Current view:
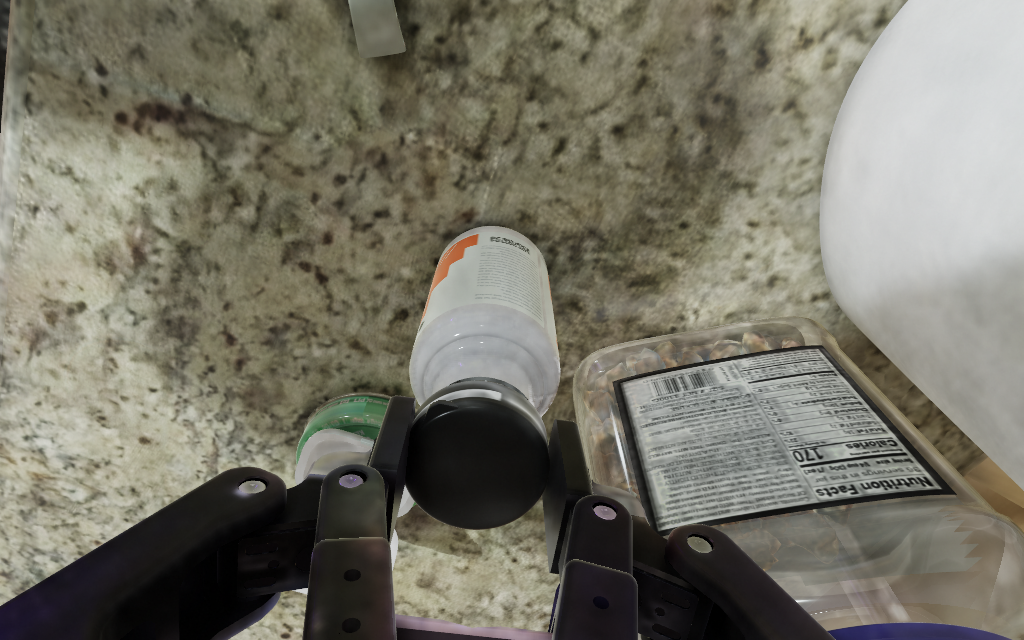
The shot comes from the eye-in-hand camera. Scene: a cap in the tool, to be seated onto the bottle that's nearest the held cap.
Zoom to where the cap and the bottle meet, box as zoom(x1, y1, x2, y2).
zoom(400, 350, 600, 550)
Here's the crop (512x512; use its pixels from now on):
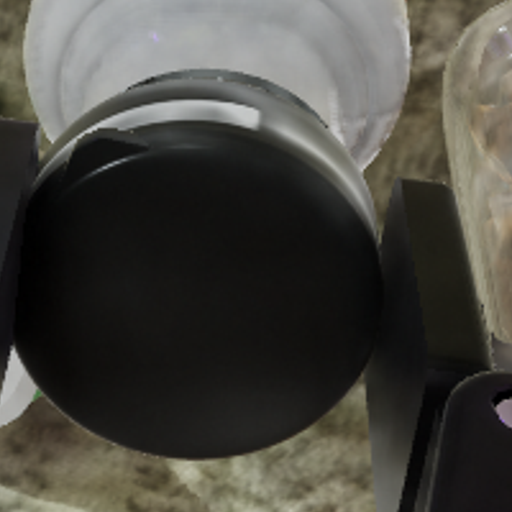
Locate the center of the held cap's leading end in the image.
(199, 237)
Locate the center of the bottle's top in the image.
(208, 182)
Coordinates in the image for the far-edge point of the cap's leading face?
(187, 385)
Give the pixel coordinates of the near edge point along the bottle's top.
(217, 68)
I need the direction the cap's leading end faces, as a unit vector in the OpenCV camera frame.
[0.00, -0.33, 0.94]
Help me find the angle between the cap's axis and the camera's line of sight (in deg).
32 degrees
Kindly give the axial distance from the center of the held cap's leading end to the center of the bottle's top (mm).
5 mm
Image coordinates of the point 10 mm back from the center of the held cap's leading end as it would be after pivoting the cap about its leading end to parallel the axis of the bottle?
(194, 299)
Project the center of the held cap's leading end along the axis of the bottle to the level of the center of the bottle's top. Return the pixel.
(202, 206)
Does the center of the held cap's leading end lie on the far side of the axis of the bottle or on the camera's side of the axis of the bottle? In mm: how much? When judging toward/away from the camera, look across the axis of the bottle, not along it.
far side, 4 mm
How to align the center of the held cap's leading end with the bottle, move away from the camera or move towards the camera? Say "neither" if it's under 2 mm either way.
towards
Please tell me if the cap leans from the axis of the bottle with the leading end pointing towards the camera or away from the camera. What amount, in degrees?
away, 9 degrees
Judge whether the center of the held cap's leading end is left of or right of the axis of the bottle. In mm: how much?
0 mm
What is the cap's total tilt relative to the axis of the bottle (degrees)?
9 degrees
